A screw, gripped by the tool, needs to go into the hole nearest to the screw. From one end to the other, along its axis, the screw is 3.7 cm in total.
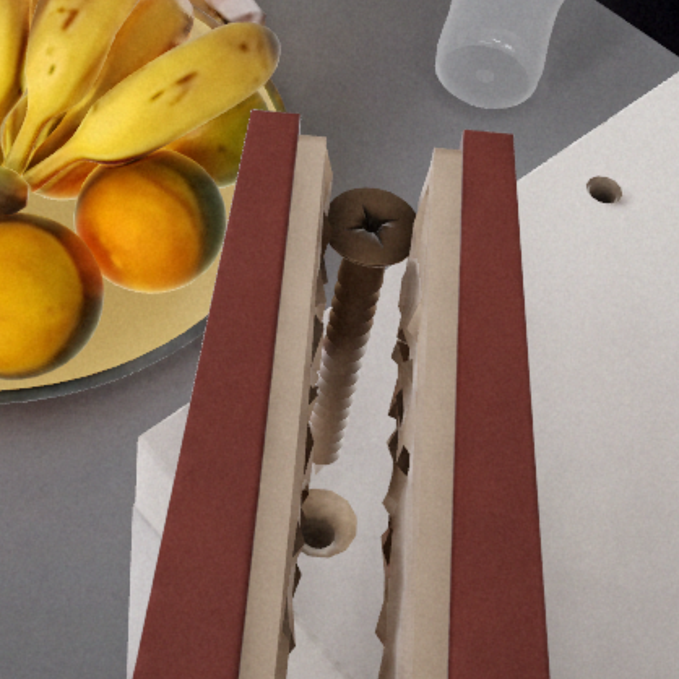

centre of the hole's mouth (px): (320, 522)
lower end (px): (315, 474)
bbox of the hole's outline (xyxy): [288, 494, 351, 552]
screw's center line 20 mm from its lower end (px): (343, 352)
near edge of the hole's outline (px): (313, 551)
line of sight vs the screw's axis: 30°
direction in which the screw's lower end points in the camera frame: [-0.11, 0.69, 0.72]
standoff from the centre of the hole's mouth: 14.8 mm
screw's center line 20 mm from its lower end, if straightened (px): (343, 351)
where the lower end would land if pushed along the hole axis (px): (299, 549)
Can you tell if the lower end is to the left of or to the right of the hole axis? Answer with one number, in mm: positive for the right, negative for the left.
-1.5
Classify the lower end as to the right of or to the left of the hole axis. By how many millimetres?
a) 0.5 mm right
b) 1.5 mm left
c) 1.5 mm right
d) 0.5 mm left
b
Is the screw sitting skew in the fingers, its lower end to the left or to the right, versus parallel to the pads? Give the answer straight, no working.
left
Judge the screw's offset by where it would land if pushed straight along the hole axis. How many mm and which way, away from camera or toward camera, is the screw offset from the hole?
3.5 mm toward the camera.
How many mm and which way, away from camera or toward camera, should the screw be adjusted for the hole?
3.5 mm away from the camera.
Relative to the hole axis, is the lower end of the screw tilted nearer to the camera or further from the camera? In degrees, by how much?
0°
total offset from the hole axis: 3.8 mm
